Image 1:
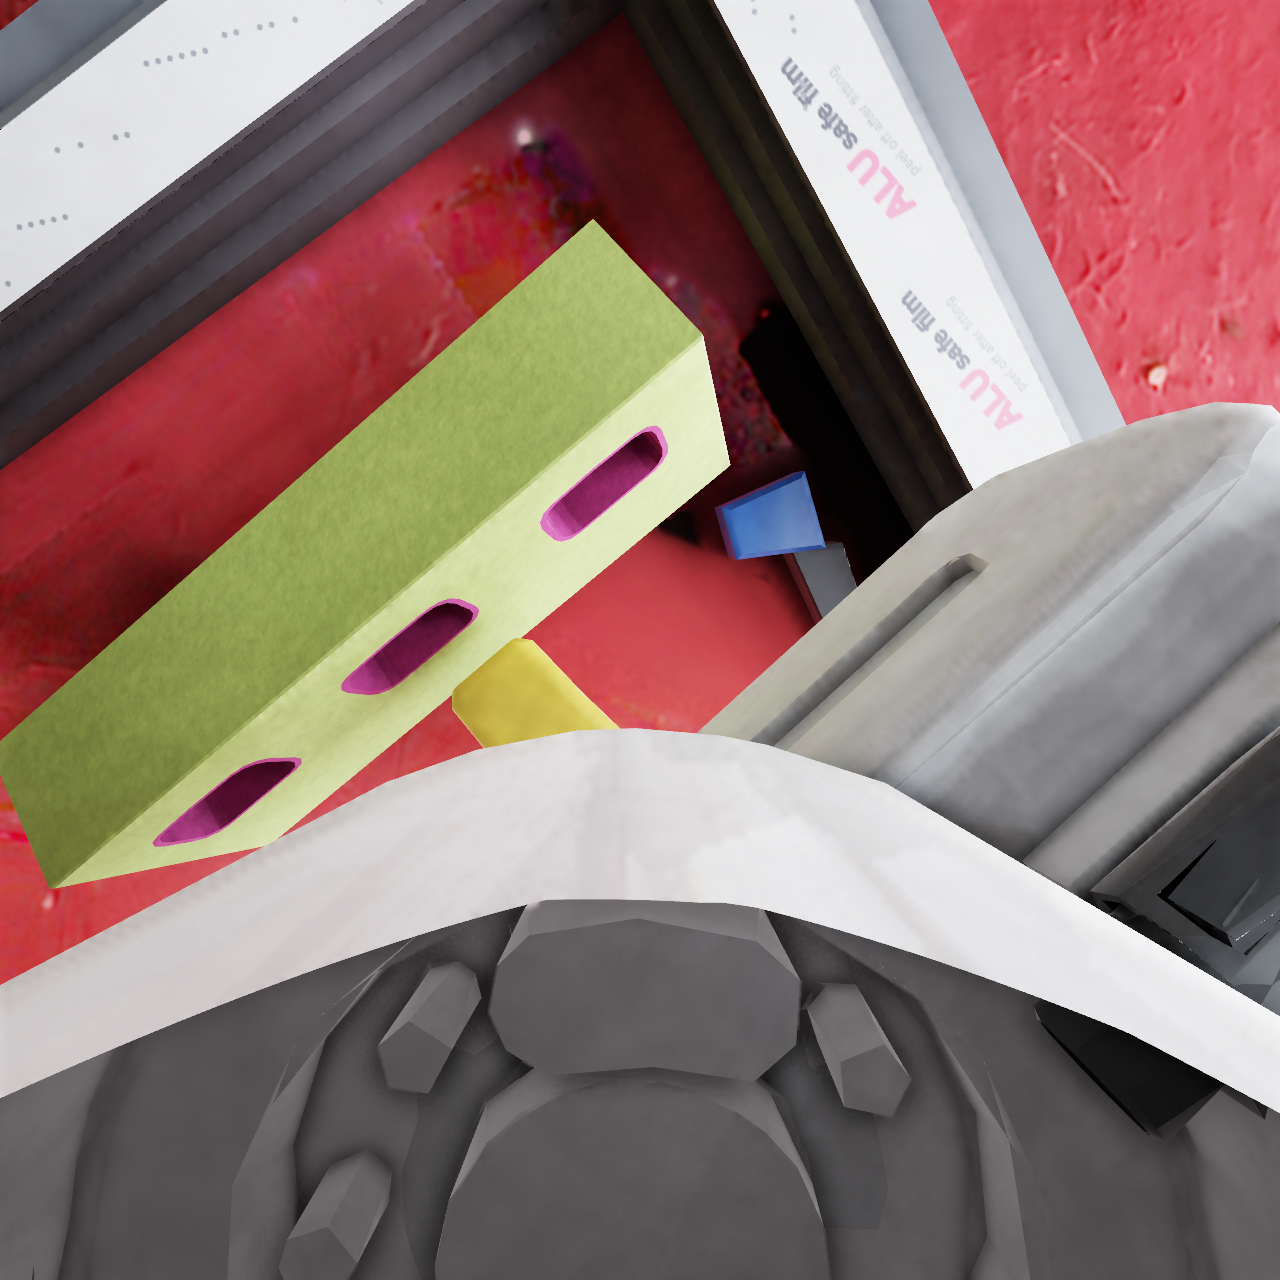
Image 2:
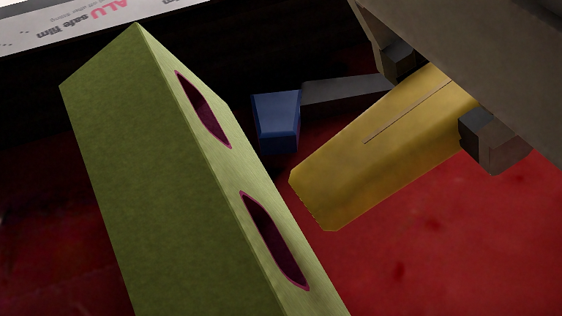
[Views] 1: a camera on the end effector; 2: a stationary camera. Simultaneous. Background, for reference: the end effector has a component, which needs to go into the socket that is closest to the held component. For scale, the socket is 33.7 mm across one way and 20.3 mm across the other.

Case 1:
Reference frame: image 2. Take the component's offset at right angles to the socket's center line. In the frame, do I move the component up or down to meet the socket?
down
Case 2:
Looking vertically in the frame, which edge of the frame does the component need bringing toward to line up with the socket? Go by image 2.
The bottom edge
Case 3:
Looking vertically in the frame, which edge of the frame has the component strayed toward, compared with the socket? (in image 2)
The top edge
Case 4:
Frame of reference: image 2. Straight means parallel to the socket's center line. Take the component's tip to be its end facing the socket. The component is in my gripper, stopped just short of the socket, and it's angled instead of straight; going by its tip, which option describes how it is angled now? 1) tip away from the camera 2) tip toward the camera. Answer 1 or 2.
2
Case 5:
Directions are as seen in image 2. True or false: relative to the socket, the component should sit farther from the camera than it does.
False
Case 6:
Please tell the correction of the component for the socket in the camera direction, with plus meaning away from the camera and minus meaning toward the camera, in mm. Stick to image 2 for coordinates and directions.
-14.7 mm
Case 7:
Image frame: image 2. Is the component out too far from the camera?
Yes
